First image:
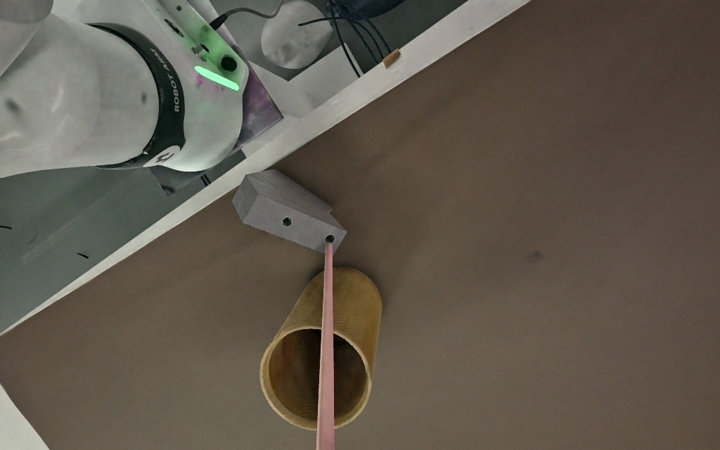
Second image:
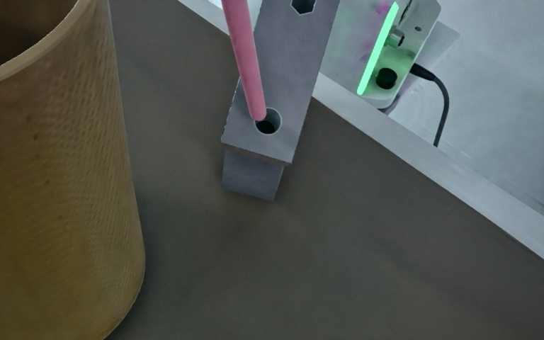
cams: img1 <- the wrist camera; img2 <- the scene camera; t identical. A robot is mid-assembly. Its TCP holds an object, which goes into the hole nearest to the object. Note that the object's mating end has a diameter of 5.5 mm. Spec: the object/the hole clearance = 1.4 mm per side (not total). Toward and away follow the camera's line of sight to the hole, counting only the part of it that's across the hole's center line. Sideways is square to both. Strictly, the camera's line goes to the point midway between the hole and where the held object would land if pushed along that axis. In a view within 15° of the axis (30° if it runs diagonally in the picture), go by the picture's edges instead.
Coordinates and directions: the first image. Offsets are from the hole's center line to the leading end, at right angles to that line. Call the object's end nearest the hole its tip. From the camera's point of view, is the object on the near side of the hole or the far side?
The far side.

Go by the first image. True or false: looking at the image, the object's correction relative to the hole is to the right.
True

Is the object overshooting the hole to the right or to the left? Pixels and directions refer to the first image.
left

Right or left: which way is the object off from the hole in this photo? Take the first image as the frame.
It's off to the left.

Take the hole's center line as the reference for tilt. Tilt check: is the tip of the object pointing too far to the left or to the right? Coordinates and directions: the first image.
right

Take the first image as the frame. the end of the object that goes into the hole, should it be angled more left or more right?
left
